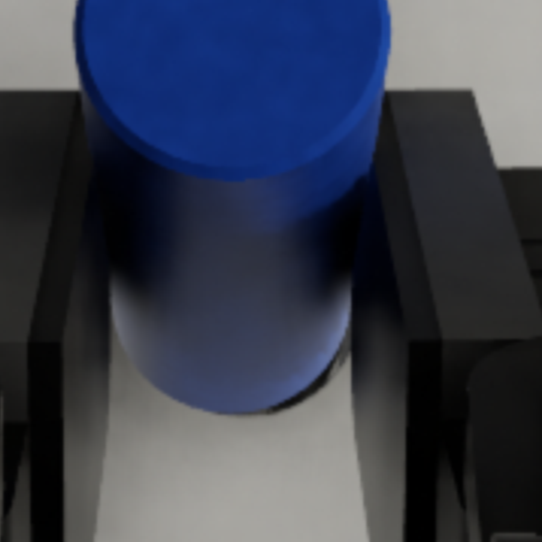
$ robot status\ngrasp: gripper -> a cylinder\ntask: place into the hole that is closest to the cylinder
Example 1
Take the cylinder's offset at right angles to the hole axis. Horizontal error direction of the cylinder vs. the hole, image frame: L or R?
L

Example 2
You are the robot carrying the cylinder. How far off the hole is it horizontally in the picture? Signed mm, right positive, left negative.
-2 mm

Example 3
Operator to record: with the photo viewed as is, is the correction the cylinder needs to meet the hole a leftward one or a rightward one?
Rightward

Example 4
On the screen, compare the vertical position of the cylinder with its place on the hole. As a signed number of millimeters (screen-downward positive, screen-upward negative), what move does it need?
-2 mm

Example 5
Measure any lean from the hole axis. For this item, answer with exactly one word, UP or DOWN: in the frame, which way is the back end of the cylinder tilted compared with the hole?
UP

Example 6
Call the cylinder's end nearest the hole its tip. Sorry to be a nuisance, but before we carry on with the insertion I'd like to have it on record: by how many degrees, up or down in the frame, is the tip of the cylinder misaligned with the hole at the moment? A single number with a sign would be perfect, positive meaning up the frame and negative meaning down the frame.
-5°

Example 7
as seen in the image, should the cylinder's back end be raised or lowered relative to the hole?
it should be lowered.

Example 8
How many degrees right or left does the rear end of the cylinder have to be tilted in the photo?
7° right.
